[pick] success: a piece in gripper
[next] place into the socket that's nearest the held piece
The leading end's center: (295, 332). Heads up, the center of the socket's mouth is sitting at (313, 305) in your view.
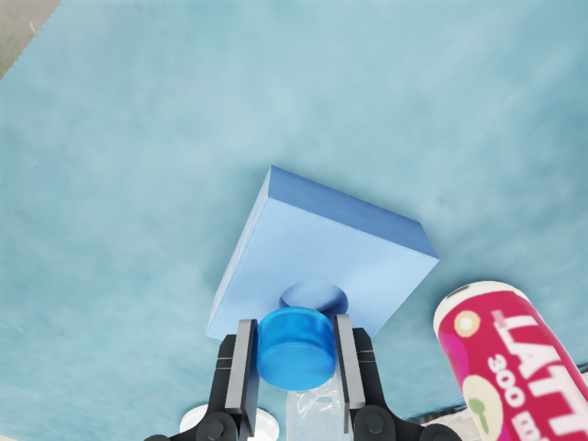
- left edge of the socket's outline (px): (278, 306)
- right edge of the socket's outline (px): (348, 304)
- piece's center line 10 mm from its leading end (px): (295, 352)
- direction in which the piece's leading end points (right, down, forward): [-0.01, -0.54, 0.84]
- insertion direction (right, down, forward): [0.00, -0.56, 0.83]
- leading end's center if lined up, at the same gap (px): (315, 342)
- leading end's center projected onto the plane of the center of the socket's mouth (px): (295, 296)
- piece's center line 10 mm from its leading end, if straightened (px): (295, 353)
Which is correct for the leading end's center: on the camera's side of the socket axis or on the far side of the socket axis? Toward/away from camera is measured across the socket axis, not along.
camera's side
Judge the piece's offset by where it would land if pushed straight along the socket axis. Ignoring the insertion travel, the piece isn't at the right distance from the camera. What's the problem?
It's too close to the camera.
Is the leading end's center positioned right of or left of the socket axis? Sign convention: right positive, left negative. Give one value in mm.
-8.5
